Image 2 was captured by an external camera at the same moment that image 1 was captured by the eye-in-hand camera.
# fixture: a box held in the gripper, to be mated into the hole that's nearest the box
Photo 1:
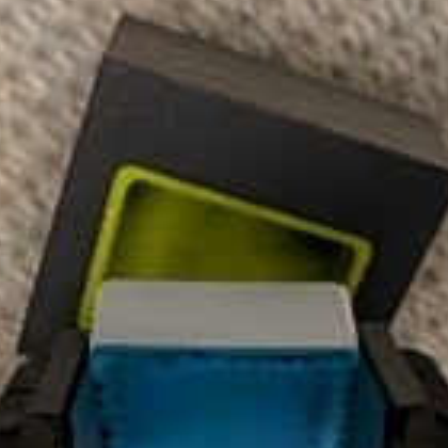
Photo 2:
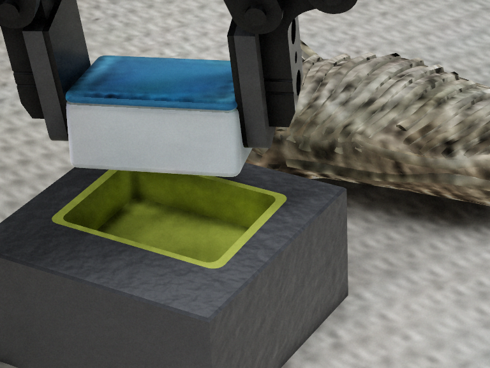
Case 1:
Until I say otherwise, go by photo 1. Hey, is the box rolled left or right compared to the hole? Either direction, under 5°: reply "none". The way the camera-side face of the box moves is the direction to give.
Left

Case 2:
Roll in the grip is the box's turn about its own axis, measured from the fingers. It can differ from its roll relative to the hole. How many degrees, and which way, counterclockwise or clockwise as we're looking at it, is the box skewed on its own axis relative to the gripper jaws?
2 degrees clockwise

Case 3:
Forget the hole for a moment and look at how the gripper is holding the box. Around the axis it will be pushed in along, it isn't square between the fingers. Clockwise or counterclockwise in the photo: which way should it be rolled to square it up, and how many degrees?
counterclockwise, 2 degrees

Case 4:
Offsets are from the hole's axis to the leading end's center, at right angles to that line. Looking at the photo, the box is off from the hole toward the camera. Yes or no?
No

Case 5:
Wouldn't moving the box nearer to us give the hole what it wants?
Yes

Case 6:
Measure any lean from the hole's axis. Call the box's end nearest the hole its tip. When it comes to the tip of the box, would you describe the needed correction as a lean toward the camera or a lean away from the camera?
Away

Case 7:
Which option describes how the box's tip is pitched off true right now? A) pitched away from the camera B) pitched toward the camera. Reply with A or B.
B

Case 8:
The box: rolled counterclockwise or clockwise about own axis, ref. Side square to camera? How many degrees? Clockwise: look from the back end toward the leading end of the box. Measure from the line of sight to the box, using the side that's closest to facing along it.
4° clockwise

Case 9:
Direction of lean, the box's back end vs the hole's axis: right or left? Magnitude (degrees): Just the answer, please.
1° right
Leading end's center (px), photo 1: (223, 346)
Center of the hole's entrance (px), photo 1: (221, 288)
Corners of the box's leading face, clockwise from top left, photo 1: (98, 276), (352, 279), (332, 406), (106, 404)
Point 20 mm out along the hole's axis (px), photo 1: (221, 345)
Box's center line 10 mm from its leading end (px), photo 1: (224, 384)
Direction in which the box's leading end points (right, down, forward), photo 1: [-0.01, -0.49, 0.87]
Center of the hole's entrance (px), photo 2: (170, 208)
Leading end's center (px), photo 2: (168, 150)
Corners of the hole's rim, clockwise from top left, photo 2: (55, 218), (132, 159), (283, 198), (212, 264)
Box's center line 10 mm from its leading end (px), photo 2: (166, 113)
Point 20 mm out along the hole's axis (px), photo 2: (164, 141)
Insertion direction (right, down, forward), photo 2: [0.05, 0.87, 0.50]
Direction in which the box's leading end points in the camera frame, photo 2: [0.04, 0.92, 0.38]
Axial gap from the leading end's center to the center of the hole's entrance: 0.0154 m
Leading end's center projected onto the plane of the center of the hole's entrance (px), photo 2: (172, 201)
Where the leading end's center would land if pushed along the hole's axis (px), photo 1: (222, 303)

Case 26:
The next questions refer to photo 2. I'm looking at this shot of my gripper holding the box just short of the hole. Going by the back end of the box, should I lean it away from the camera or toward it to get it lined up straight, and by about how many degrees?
Toward the camera, 7°

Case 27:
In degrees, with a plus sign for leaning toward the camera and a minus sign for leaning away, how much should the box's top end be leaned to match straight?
+7°
